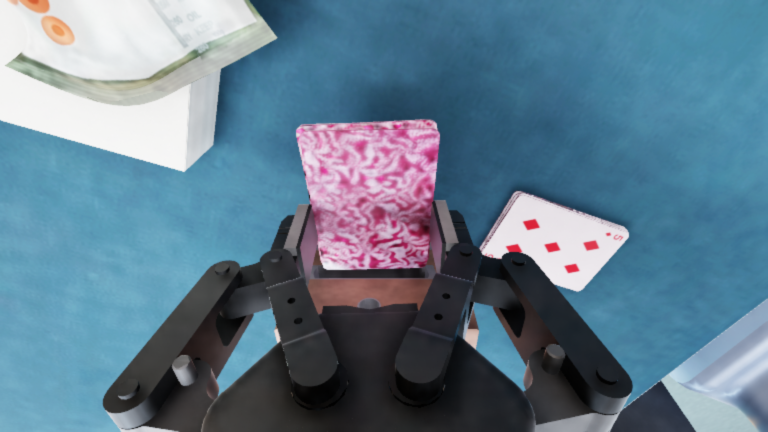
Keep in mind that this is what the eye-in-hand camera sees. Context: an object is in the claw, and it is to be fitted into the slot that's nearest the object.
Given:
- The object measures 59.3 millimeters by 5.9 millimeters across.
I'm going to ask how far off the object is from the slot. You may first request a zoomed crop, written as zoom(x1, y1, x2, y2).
zoom(240, 60, 510, 330)
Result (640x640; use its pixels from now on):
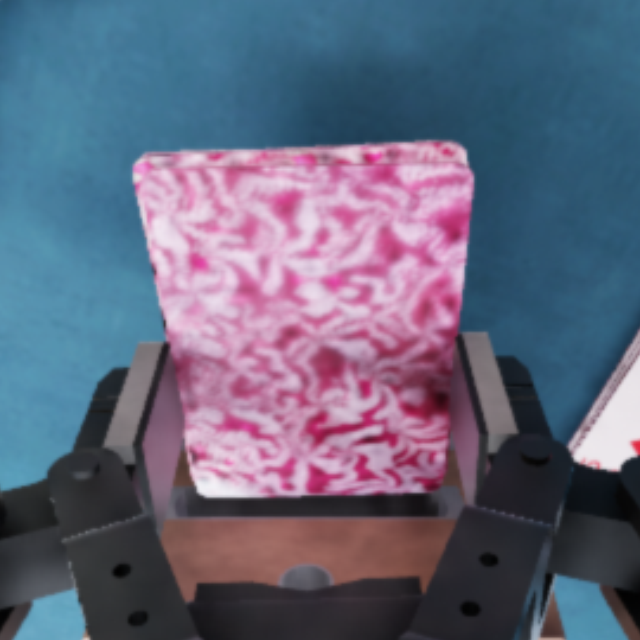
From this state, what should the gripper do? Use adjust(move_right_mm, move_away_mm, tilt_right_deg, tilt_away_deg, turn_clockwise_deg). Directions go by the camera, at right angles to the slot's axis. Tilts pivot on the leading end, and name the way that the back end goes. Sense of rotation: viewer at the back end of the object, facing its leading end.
adjust(-2.5, -3.6, 1, 11, 2)
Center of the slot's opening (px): (310, 502)
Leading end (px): (320, 486)
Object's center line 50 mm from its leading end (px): (311, 324)
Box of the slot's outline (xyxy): [174, 488, 448, 517]
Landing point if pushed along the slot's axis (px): (320, 492)
